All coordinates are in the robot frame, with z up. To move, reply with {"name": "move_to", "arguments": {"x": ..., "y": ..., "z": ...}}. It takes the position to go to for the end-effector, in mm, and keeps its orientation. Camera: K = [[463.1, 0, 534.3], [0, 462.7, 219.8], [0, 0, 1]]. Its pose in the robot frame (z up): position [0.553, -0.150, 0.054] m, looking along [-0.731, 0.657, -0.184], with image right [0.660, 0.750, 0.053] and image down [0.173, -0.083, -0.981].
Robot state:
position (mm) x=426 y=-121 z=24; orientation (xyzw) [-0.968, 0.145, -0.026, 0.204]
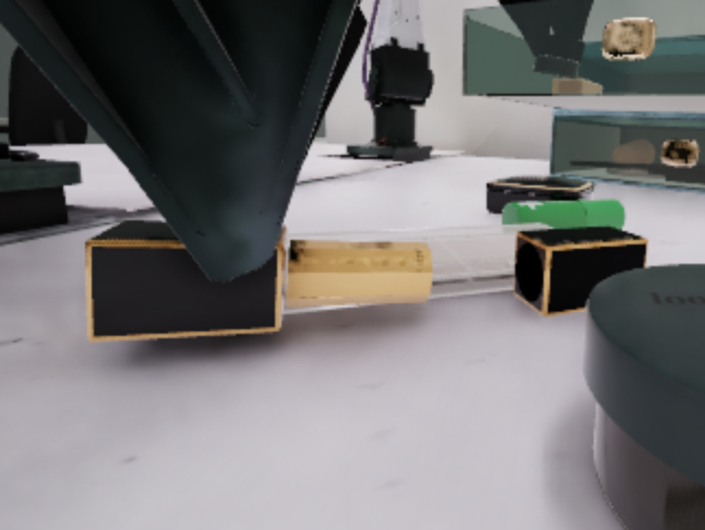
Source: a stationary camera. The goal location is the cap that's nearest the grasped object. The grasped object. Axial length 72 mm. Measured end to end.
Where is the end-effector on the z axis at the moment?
24 mm
